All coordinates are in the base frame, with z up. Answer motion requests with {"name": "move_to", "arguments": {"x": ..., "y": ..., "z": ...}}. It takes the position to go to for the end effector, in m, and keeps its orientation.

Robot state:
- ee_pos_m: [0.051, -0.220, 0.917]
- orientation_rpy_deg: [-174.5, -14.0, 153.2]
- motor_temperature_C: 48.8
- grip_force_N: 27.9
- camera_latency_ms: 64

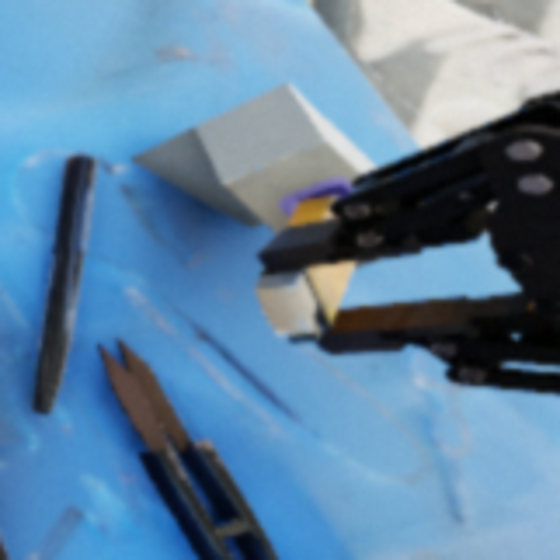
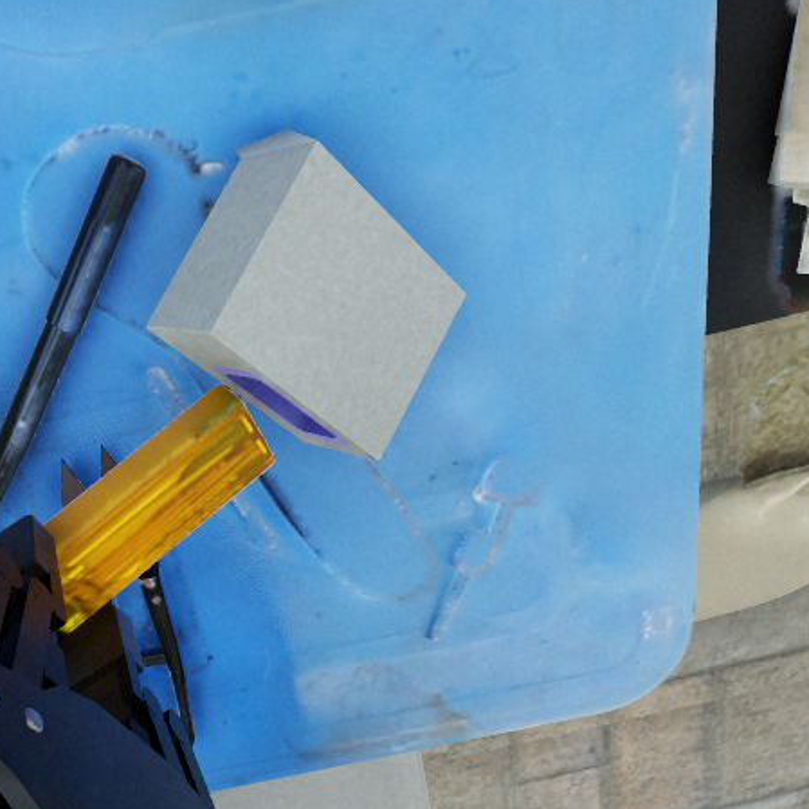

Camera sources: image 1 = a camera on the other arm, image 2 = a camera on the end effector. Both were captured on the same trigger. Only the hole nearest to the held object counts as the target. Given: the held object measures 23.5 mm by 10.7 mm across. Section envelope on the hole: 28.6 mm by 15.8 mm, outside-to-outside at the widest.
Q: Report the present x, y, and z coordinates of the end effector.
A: [0.051, -0.220, 0.917]
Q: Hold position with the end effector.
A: {"name": "move_to", "arguments": {"x": 0.051, "y": -0.220, "z": 0.917}}
